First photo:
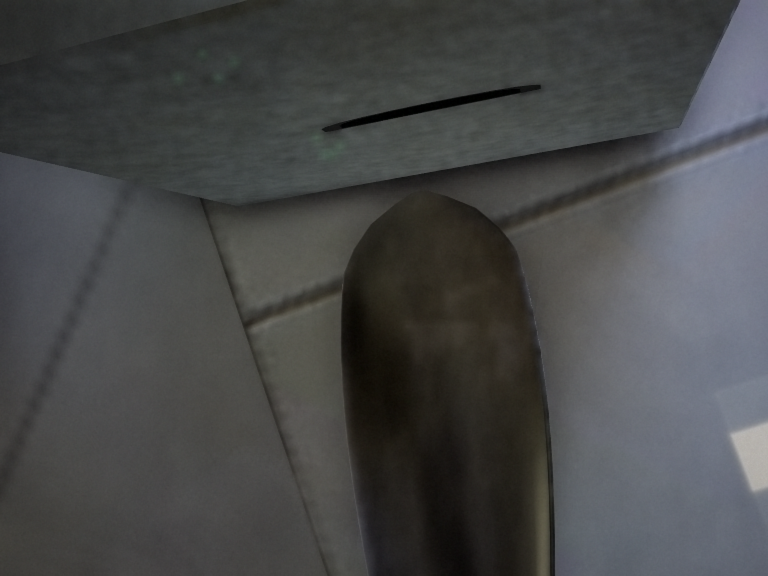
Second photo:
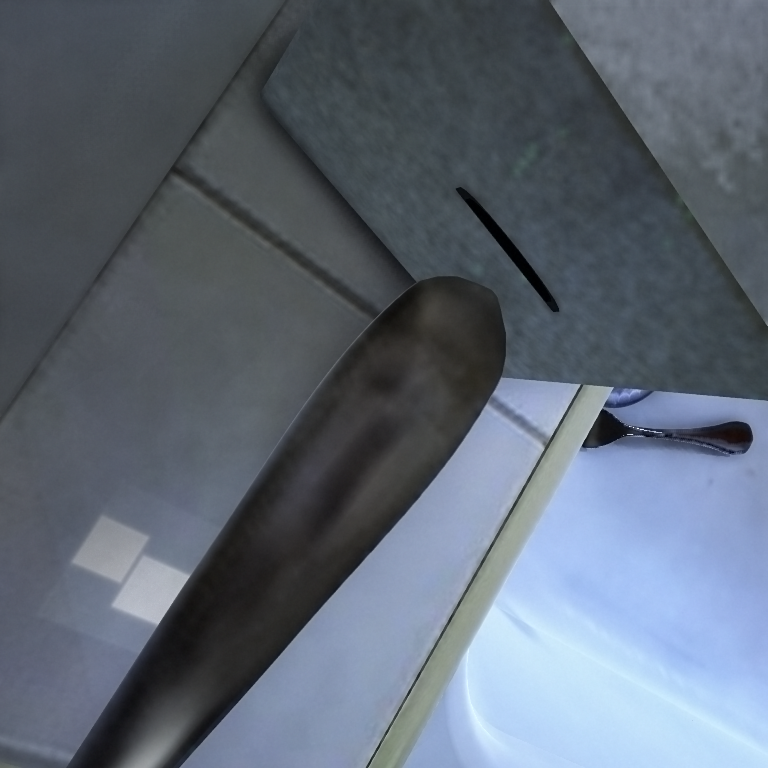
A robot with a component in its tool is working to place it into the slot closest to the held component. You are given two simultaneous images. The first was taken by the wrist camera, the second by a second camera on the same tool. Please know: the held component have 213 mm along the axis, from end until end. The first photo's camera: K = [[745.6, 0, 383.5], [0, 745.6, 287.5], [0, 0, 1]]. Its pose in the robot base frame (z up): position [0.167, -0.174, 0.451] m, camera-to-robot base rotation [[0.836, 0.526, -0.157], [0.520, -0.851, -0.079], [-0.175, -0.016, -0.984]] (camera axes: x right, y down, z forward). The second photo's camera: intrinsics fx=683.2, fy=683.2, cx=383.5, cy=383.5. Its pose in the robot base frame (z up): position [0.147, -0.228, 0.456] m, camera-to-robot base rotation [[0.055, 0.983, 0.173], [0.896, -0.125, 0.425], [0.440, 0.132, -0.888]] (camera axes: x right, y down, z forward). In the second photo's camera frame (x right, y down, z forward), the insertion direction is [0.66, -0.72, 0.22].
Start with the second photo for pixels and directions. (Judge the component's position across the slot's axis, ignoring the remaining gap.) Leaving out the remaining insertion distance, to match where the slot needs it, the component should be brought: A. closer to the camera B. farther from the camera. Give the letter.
B
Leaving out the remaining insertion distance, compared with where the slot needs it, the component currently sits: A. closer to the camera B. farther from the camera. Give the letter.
A
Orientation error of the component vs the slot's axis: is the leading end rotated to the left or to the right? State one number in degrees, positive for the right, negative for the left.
-3
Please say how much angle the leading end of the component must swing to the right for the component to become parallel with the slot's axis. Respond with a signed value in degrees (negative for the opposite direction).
3
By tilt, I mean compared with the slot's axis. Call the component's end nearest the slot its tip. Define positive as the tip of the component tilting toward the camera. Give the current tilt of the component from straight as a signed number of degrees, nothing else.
-7
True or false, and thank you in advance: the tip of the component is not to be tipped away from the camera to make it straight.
True
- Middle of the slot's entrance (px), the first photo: (425, 107)
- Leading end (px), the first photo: (418, 193)
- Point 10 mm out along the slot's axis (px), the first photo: (436, 192)
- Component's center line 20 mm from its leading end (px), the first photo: (439, 380)
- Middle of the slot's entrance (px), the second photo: (512, 251)
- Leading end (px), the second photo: (490, 293)
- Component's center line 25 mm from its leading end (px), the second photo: (389, 421)
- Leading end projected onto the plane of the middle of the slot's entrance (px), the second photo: (536, 242)
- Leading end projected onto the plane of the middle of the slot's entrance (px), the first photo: (405, 92)
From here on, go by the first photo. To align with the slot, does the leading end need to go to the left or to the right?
Right
